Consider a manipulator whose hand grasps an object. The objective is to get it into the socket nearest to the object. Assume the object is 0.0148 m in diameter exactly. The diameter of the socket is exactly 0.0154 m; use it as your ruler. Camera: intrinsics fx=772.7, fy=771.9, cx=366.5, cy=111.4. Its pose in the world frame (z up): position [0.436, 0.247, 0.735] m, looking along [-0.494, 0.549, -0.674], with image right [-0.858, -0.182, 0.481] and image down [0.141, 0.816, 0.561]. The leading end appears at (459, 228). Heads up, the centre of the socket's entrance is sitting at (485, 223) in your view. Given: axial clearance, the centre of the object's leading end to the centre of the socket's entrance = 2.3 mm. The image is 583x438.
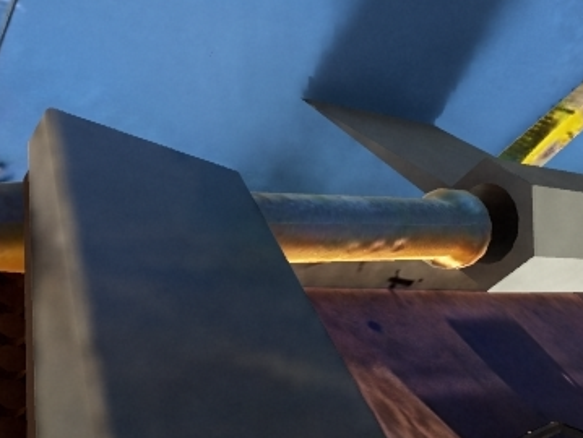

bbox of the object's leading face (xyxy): [426, 189, 494, 267]
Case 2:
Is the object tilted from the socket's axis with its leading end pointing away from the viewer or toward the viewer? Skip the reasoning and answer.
away
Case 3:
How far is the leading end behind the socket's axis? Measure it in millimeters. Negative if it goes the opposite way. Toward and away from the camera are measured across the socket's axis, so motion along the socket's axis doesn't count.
+4.6
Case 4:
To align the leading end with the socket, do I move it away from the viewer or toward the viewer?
toward
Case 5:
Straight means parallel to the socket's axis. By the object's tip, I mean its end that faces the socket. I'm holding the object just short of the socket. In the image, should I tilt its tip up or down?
Down
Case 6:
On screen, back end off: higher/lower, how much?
Lower, 2°
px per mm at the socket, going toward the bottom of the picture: 5.3
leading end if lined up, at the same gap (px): (478, 222)
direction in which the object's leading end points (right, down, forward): [0.57, 0.13, 0.81]
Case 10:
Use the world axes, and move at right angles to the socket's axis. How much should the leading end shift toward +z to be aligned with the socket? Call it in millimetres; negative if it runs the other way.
+2.8
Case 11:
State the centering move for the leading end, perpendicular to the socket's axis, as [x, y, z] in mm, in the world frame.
[-1.3, -3.6, 2.8]
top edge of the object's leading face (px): (461, 189)
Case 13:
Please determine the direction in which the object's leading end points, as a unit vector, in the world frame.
[-0.87, 0.45, -0.21]
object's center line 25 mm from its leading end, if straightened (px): (363, 220)
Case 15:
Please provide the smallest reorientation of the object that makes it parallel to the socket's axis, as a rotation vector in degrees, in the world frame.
[4, 11, 7]
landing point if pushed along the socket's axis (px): (467, 229)
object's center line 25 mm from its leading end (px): (389, 228)
